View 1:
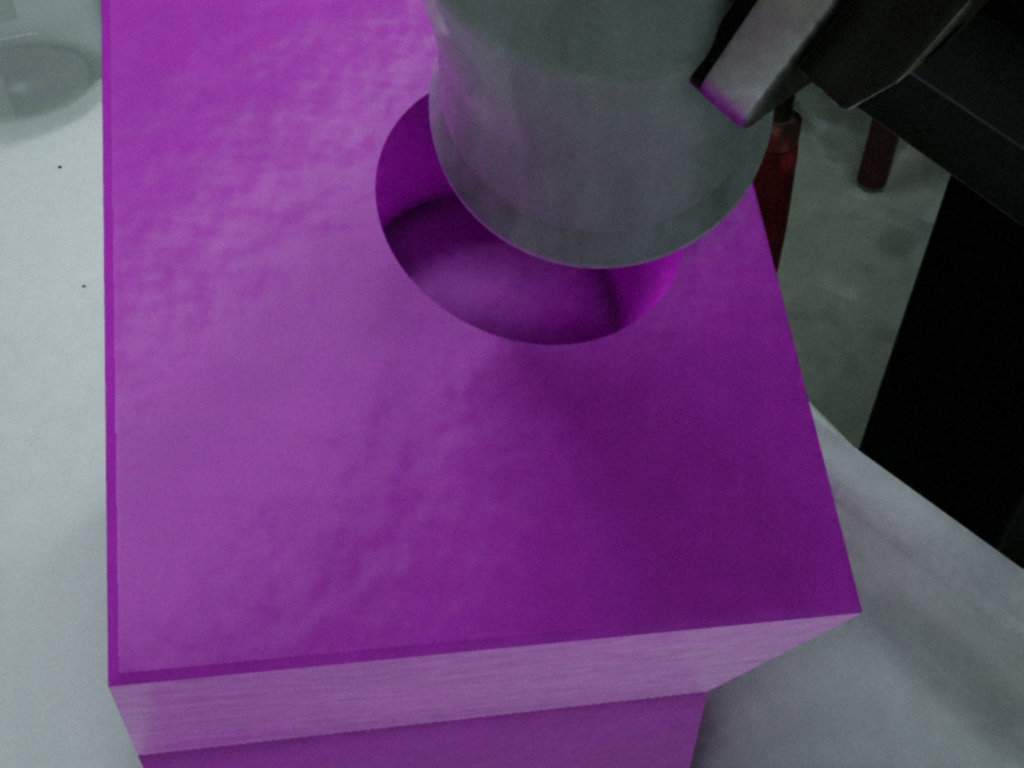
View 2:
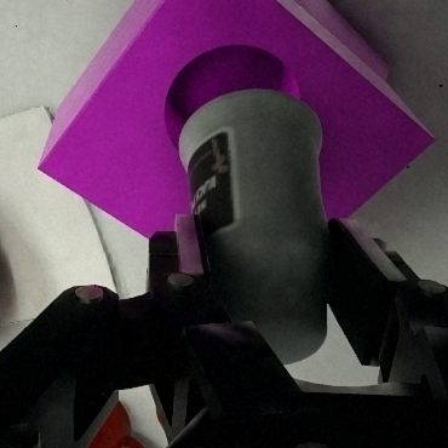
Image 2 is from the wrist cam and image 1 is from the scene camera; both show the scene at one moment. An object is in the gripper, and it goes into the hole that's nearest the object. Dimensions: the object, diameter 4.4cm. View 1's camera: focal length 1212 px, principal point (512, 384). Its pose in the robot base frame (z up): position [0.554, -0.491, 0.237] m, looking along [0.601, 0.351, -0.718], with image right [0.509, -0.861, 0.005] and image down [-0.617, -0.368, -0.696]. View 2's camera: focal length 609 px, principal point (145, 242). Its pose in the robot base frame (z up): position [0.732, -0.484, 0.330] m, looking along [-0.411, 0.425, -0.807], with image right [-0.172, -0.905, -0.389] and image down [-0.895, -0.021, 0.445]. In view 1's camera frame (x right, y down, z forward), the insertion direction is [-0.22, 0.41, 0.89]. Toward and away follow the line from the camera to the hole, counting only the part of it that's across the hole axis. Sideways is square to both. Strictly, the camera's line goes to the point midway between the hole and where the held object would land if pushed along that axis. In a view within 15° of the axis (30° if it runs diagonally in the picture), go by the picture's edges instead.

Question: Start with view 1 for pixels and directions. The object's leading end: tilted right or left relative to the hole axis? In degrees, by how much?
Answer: right, 9°
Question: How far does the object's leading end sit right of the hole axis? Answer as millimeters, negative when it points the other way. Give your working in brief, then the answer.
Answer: Leading end at (599, 107), hole at (534, 201)
Gap along the axis ≈ 24.9 mm
Pushed straight in, it lands at (552, 210)
Its miss has a component of 20.1 px right
Scale that way ≈ 6.75 px/mm
Offset = 20.1 / 6.75 = 3.0 mm
So: 3.0
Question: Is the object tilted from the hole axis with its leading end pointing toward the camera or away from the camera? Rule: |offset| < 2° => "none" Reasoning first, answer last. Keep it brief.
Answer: If it were straight, the object would be seen about 41° from end-on
It's seen about 23° from end-on
Its tail end leans 41 - 23 = 18° toward the camera, so its leading end points away from the camera
So: away
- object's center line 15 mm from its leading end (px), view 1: (602, 56)
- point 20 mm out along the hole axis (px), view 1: (569, 120)
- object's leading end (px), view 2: (248, 140)
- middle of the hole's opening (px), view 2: (231, 112)
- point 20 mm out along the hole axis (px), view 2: (238, 137)
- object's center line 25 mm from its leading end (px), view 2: (255, 203)
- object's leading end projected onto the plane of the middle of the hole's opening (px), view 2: (240, 109)
